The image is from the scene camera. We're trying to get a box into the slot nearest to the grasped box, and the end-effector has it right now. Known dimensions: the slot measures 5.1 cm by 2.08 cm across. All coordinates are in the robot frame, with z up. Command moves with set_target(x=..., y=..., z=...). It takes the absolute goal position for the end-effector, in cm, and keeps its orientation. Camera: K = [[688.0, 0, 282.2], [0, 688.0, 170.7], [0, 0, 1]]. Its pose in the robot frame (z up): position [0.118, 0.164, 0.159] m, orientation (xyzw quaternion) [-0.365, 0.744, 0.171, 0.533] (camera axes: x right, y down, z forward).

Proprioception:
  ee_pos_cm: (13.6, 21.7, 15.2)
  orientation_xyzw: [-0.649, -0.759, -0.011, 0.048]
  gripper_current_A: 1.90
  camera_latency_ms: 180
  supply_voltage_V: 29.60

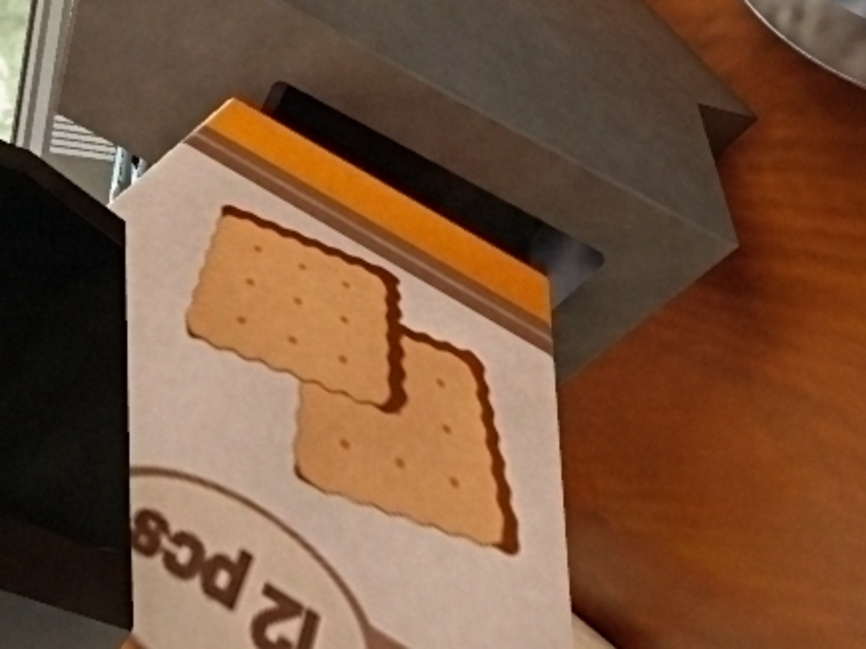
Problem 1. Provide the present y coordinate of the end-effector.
21.7
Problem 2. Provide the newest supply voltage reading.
29.60 V
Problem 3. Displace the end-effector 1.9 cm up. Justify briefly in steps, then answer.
Now at (13.6, 21.7, 15.2)
Move by (0.0, 0.0, 1.9)
x: 13.6 + 0.0 = 13.6
y: 21.7 + 0.0 = 21.7
z: 15.2 + 1.9 = 17.1
=> set_target(x=13.6, y=21.7, z=17.1)
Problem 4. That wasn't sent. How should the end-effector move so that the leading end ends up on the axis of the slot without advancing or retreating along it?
set_target(x=13.3, y=21.6, z=14.7)
